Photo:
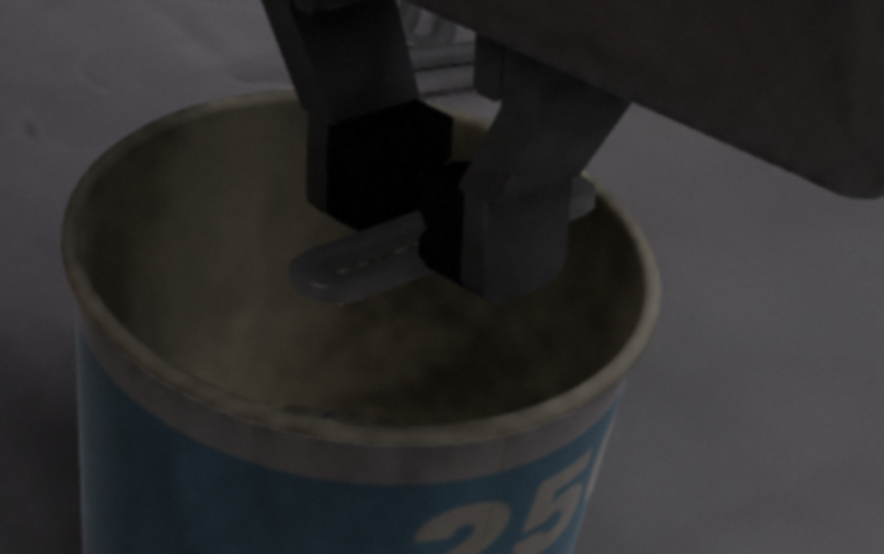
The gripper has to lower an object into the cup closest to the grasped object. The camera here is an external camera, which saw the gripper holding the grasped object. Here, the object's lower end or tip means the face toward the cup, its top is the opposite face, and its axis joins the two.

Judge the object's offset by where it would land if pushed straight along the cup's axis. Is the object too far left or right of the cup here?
right

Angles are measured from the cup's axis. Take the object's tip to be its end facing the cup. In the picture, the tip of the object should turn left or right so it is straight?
left

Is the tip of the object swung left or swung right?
It's swung right.

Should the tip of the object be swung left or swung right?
It should be swung left.

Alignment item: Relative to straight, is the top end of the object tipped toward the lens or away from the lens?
The top end is tipped 8° away from the lens.

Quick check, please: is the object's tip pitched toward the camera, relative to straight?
Yes

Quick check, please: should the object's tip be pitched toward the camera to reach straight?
No

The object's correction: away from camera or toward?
Away from the camera.

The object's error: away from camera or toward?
Toward the camera.

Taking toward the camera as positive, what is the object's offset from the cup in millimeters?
4.8 mm
